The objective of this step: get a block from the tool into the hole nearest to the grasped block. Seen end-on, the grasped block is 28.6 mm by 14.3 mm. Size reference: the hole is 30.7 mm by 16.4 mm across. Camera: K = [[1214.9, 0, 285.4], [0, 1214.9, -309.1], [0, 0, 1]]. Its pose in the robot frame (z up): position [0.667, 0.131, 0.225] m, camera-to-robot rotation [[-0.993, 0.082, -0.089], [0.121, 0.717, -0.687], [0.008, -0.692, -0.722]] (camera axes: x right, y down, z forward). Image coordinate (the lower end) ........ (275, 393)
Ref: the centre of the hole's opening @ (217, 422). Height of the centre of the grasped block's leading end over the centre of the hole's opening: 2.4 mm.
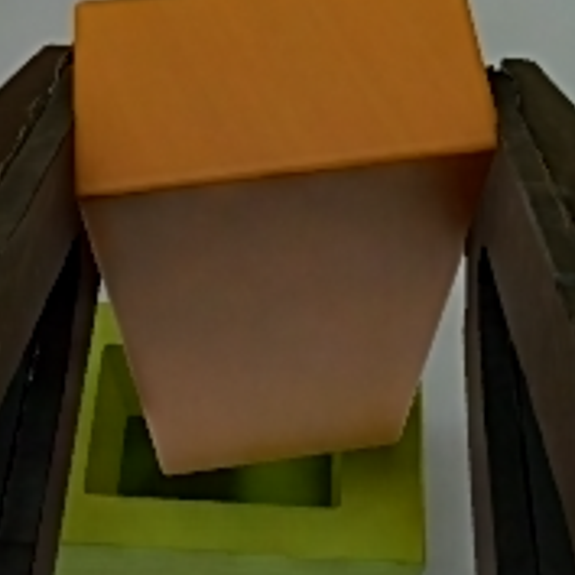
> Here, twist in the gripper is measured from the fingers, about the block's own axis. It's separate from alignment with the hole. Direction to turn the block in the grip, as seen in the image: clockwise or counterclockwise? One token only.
clockwise
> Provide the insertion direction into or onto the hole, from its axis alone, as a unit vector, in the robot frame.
[0.00, 0.00, -1.00]
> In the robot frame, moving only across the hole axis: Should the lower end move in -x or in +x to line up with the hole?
+x
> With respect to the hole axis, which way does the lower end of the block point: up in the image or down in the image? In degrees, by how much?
up, 1 degree
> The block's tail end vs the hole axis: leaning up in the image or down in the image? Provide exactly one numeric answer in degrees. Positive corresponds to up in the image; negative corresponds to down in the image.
-1
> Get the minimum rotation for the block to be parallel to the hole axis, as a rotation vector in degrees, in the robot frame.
[1, 0, 0]
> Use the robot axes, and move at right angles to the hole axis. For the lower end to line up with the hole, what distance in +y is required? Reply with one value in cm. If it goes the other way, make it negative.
0.18
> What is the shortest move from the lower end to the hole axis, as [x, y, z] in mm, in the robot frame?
[7.4, 1.8, 0.0]
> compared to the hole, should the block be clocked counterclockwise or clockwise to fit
clockwise
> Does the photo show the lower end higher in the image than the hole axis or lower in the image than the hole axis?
higher
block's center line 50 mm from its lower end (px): (277, 256)
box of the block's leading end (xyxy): [156, 316, 400, 477]
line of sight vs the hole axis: 13 degrees
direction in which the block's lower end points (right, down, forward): [-0.01, 0.68, 0.73]
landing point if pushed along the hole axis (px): (275, 398)
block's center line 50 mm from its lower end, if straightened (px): (276, 246)
